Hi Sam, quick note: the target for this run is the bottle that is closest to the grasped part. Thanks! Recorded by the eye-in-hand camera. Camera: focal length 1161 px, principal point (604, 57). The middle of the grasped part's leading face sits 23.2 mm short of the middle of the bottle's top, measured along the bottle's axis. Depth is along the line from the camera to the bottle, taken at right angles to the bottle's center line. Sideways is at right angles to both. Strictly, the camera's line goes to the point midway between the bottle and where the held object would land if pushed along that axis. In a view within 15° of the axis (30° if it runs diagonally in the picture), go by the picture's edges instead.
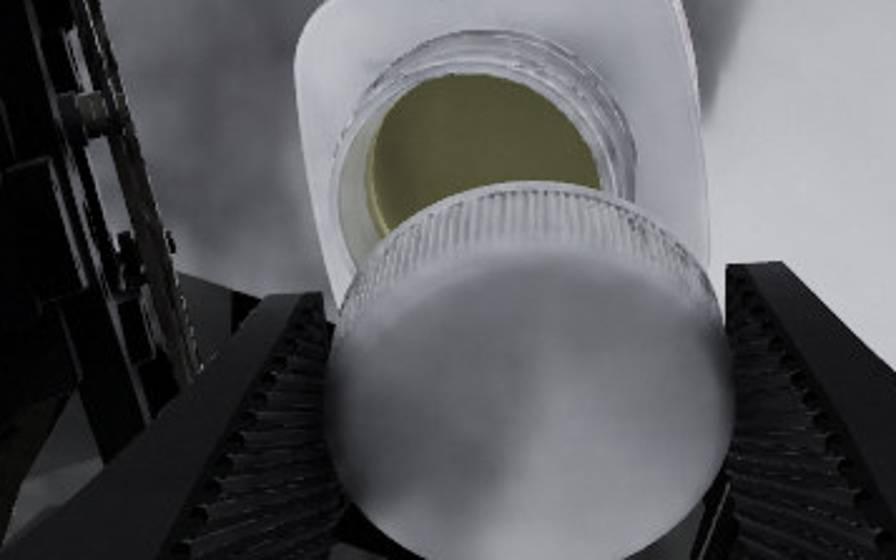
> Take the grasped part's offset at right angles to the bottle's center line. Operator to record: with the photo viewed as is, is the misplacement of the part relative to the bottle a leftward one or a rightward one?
Rightward

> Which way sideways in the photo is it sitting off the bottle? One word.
right

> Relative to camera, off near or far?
Far

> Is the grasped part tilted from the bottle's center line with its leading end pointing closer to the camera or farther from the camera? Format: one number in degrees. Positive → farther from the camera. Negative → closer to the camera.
-10

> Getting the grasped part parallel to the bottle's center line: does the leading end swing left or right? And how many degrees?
13° right

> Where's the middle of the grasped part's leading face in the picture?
(531, 353)

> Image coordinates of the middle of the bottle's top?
(470, 205)

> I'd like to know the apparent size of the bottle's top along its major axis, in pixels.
292

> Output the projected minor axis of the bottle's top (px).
281

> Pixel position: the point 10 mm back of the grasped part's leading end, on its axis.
(532, 417)

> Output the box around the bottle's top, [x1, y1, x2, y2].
[327, 62, 615, 345]

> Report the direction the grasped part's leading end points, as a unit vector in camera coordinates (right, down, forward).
[-0.07, -0.36, 0.93]

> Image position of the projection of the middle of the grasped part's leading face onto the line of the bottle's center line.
(432, 259)

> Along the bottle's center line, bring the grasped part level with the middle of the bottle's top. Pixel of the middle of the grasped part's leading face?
(553, 285)
